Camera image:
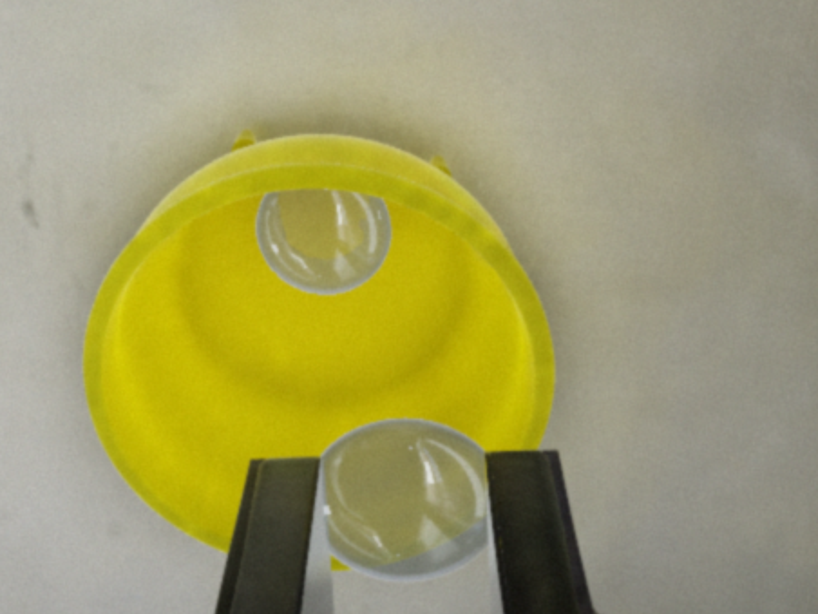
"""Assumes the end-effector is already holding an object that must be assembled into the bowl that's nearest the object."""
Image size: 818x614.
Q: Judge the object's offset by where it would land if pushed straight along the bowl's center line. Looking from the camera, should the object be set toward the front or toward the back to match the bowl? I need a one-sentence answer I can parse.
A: It should be set toward the back.
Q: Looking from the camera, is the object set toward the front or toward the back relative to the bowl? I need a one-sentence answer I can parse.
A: It is set toward the front.
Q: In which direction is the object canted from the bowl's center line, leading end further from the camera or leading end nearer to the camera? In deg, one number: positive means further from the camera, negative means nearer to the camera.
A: -6
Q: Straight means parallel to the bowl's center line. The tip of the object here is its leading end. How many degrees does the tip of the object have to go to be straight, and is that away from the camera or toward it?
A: 6°, away from the camera
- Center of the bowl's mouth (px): (314, 388)
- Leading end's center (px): (403, 478)
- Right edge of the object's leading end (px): (496, 482)
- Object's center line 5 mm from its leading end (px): (404, 512)
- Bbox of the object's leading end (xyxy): [313, 408, 495, 543]
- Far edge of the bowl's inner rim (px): (312, 560)
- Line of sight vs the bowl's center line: 33°
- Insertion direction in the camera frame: [0.09, -0.46, 0.88]
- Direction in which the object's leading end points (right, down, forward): [0.08, -0.56, 0.83]
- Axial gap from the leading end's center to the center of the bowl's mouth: 27.9 mm
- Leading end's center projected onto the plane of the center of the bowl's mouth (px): (400, 340)
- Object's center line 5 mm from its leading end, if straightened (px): (404, 508)
